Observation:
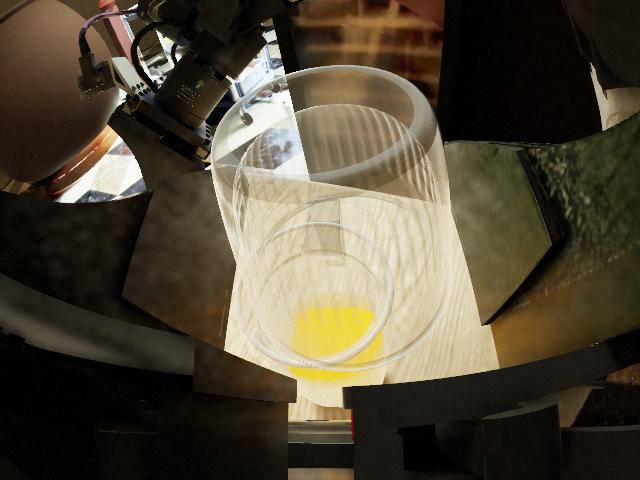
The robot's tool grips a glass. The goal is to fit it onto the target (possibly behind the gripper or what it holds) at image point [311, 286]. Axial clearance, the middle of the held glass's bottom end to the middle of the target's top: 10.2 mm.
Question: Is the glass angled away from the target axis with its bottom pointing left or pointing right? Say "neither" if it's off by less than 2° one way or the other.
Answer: neither
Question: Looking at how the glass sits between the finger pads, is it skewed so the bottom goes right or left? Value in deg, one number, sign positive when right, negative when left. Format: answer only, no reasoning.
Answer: 0
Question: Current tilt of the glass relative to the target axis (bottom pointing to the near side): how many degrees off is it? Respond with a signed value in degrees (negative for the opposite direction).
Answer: +2
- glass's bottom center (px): [348, 270]
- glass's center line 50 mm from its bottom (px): [333, 189]
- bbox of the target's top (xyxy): [234, 220, 394, 368]
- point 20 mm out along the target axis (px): [303, 265]
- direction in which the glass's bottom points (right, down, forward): [0.17, 0.57, 0.81]
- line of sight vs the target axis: 27°
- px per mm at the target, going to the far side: 1.9
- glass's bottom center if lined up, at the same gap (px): [307, 276]
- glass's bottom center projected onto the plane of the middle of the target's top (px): [350, 280]
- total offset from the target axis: 18.0 mm
